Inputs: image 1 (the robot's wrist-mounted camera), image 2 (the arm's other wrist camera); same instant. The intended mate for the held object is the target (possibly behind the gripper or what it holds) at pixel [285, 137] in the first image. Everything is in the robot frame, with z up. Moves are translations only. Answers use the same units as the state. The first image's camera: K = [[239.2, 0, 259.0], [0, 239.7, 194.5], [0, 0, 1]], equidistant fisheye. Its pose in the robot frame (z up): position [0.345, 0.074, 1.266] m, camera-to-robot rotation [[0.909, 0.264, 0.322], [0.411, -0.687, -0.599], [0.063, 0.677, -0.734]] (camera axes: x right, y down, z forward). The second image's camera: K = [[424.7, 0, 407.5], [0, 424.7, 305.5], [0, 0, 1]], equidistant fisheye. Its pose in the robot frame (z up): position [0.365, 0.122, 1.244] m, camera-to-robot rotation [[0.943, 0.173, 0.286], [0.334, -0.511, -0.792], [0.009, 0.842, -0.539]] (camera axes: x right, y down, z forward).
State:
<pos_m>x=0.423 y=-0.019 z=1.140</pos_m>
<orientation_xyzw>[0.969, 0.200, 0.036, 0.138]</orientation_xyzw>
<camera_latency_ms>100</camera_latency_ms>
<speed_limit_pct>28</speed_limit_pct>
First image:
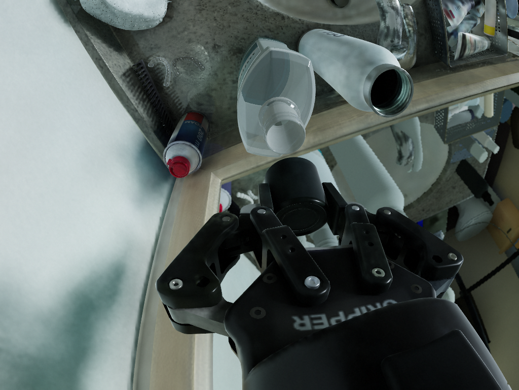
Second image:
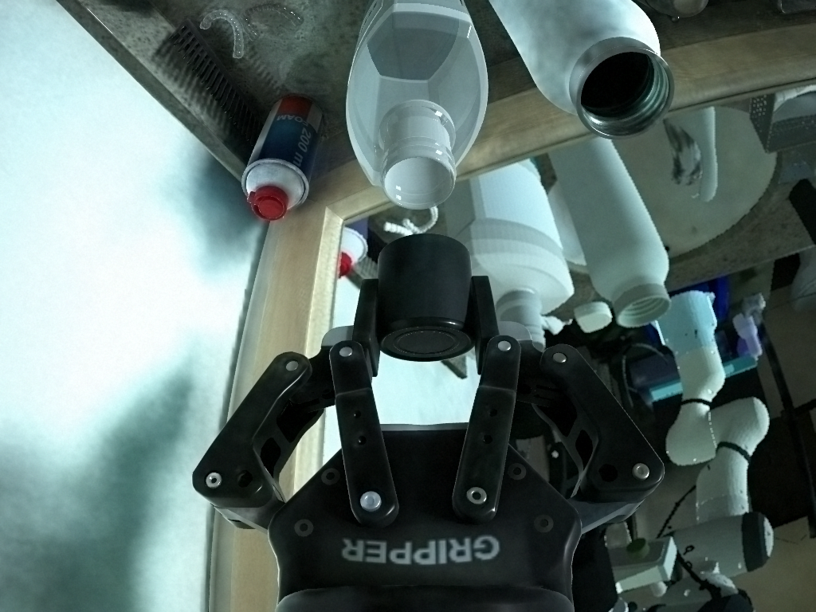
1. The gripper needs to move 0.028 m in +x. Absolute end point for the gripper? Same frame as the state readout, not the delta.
x=0.451 y=-0.019 z=1.140
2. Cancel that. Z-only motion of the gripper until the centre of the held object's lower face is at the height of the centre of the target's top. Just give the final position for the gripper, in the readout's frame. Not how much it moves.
x=0.423 y=-0.019 z=1.107
